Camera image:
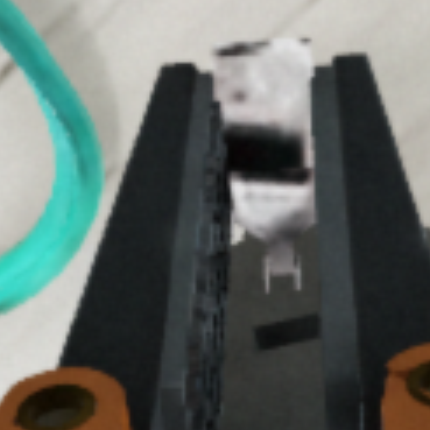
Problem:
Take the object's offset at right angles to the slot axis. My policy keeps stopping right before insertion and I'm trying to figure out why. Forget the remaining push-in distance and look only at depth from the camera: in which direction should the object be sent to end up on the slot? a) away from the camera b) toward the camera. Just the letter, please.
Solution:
a

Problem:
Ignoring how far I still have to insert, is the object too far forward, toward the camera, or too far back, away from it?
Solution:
It's too far forward.

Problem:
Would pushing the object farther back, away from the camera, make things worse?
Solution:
No

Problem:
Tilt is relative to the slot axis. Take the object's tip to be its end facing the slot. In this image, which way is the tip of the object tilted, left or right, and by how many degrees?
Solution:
Left, 10 degrees
